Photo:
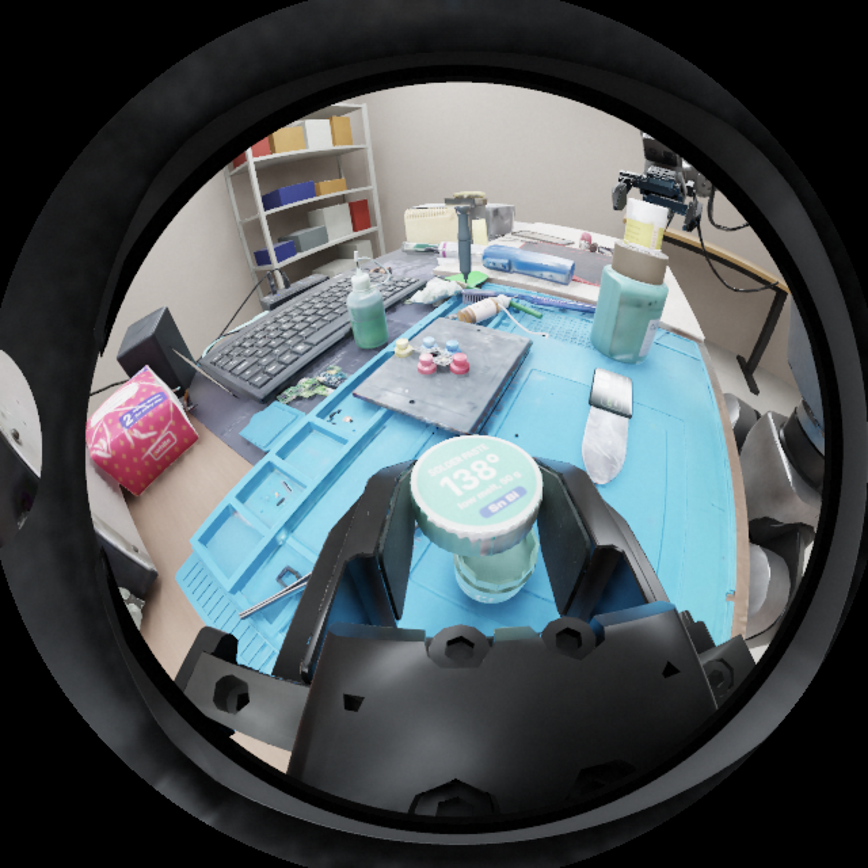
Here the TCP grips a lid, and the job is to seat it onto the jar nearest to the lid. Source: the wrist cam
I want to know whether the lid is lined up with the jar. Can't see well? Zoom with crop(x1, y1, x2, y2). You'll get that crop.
crop(340, 410, 540, 610)
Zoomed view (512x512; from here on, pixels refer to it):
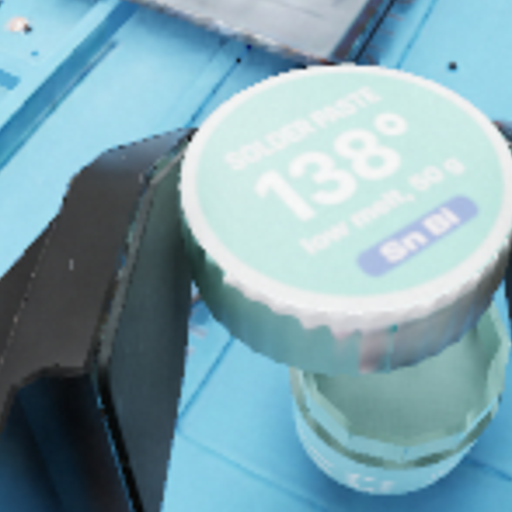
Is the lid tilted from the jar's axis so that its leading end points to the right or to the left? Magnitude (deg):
Right, 1°
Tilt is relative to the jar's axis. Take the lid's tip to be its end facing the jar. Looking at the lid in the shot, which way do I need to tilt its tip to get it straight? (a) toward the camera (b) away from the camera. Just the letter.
b
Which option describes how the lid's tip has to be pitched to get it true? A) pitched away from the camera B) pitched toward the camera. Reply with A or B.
A
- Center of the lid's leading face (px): (347, 239)
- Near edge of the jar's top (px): (387, 446)
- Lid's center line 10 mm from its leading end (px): (350, 183)
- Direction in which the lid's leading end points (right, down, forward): [0.06, 0.78, 0.62]
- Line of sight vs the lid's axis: 39°
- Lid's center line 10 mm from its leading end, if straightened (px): (350, 193)
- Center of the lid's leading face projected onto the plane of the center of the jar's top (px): (338, 336)
